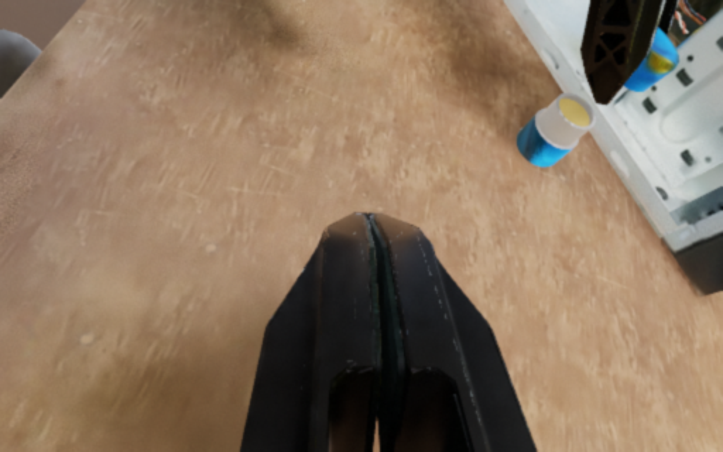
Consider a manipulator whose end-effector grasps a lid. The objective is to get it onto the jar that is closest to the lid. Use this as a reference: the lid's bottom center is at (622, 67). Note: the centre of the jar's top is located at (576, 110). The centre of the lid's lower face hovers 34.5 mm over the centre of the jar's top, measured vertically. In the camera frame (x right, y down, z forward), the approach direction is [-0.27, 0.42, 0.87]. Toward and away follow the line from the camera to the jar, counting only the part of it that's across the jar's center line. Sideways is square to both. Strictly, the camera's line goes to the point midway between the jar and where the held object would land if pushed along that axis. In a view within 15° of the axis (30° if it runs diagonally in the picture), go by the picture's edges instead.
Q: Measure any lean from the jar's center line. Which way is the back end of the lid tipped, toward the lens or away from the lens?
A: Away from the lens
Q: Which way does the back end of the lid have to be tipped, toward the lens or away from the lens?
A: Toward the lens
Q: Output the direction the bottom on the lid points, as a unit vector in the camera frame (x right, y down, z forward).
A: [-0.40, 0.42, 0.81]
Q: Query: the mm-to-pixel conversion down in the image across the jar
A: 1.7
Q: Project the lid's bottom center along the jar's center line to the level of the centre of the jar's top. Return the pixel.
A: (576, 110)
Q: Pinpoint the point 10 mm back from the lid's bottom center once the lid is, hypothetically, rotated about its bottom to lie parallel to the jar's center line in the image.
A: (638, 53)
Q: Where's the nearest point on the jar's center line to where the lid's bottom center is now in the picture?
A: (622, 68)
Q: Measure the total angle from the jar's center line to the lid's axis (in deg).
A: 9
